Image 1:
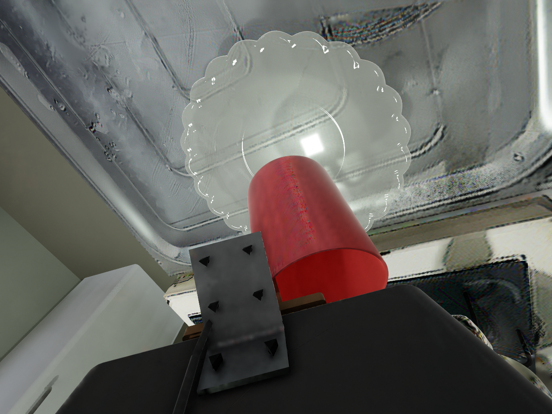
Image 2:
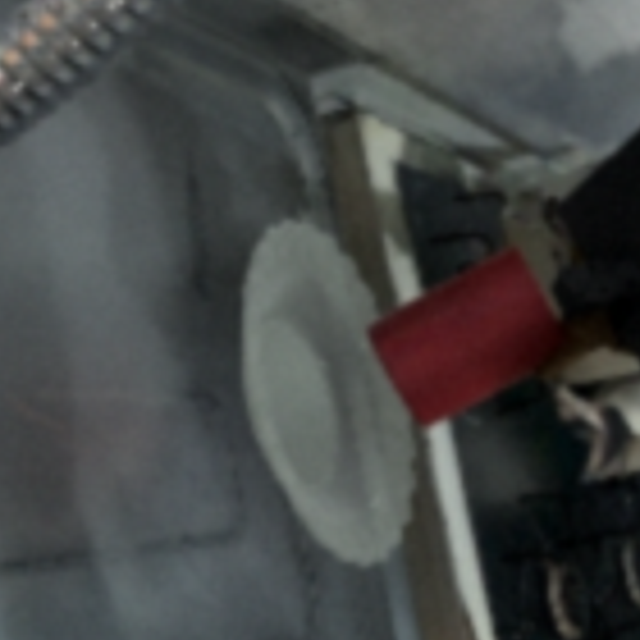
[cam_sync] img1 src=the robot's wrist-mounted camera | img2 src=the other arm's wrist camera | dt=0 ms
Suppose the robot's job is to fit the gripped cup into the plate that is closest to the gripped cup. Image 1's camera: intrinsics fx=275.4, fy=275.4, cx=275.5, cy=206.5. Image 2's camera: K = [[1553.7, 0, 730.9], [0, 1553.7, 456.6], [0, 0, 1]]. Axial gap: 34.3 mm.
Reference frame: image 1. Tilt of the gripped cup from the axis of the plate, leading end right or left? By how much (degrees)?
left, 22 degrees

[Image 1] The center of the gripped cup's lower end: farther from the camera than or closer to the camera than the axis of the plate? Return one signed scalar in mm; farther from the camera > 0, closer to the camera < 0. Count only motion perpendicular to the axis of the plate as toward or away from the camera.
7.0

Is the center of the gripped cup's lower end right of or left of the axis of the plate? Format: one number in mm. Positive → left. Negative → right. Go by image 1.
-10.0

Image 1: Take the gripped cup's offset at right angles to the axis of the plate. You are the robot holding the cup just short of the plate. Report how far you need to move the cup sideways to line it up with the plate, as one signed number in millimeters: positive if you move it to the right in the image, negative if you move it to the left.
-10.0 mm

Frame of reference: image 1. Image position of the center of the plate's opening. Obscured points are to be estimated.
(287, 164)

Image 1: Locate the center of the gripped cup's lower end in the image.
(289, 192)

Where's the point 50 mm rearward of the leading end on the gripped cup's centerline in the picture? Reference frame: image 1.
(303, 229)

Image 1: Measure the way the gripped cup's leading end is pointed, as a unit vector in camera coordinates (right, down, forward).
[-0.17, -0.60, 0.78]

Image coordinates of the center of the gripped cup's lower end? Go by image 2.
(395, 377)

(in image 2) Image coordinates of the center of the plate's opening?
(337, 393)

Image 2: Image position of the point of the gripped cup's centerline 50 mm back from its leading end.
(465, 339)

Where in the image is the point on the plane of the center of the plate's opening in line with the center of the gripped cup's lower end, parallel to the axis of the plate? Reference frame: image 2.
(344, 389)

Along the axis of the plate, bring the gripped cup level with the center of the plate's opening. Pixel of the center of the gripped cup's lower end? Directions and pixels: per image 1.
(294, 174)

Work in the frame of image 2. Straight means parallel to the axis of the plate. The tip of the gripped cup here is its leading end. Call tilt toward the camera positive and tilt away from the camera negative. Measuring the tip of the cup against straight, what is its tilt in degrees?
+15°
